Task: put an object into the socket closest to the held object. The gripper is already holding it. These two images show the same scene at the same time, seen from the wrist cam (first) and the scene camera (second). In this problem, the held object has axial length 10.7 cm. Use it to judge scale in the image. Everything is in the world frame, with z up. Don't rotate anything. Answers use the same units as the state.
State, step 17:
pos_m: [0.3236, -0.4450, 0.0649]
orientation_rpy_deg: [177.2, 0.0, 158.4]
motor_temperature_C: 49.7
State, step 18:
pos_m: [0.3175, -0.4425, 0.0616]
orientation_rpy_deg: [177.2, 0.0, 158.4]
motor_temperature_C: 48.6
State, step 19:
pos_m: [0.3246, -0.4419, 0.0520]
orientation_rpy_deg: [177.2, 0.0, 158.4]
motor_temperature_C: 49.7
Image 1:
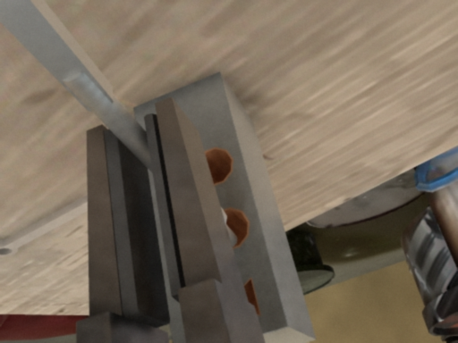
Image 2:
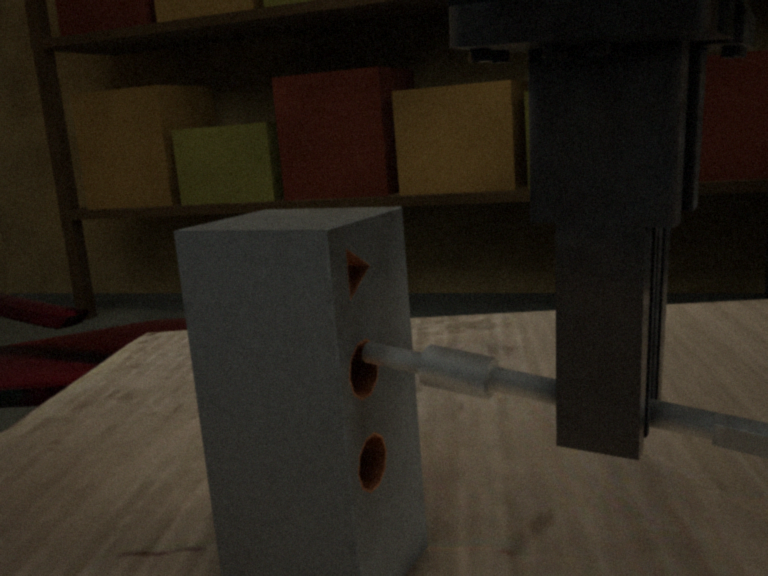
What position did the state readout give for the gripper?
[0.3246, -0.4419, 0.0520]
